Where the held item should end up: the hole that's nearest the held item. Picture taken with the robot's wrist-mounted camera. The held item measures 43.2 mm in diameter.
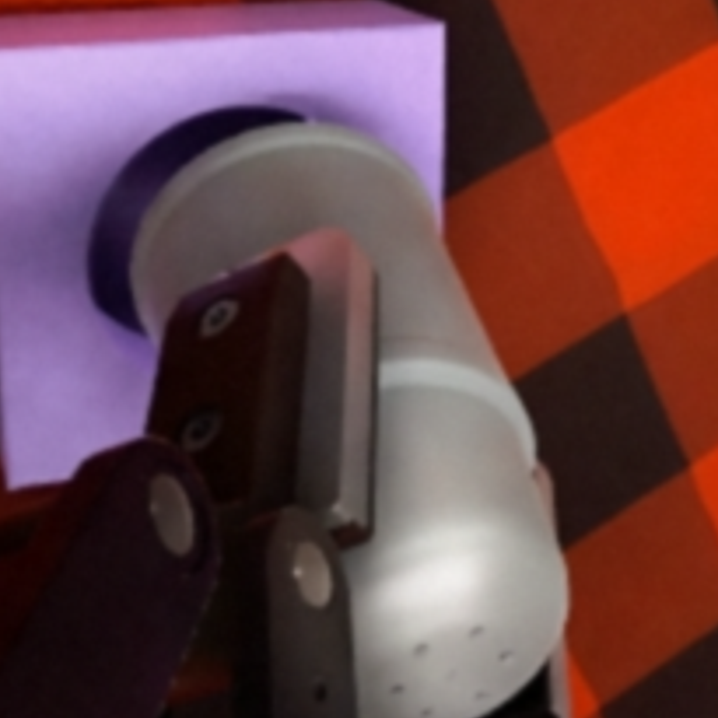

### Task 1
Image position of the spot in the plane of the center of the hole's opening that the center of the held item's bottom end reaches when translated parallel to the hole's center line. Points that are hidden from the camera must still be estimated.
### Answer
(269, 237)

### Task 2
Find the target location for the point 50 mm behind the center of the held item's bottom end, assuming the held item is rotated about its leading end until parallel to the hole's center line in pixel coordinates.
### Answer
(428, 394)

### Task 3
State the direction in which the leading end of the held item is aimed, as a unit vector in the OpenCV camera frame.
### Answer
[-0.29, -0.49, 0.82]

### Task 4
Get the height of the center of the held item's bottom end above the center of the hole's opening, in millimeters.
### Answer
8 mm

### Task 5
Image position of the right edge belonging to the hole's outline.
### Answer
(383, 234)

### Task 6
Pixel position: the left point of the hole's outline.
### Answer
(87, 273)

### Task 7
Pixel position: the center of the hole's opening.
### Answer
(241, 253)

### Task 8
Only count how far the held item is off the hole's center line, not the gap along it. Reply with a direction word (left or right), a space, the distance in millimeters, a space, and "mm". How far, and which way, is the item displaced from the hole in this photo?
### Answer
right 4 mm

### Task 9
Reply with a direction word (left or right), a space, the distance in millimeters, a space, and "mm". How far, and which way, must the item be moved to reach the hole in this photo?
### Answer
left 4 mm

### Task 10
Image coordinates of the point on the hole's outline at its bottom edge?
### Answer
(246, 393)

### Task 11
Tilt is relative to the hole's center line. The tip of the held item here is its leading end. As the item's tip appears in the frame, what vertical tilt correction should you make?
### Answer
Tip tilted down

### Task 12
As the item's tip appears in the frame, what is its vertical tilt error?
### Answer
Tip tilted up

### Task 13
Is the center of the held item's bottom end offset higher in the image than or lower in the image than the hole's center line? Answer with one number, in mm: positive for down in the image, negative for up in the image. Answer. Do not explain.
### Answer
-2

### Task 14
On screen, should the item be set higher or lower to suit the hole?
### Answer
lower

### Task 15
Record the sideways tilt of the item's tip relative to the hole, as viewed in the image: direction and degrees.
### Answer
Right, 5°
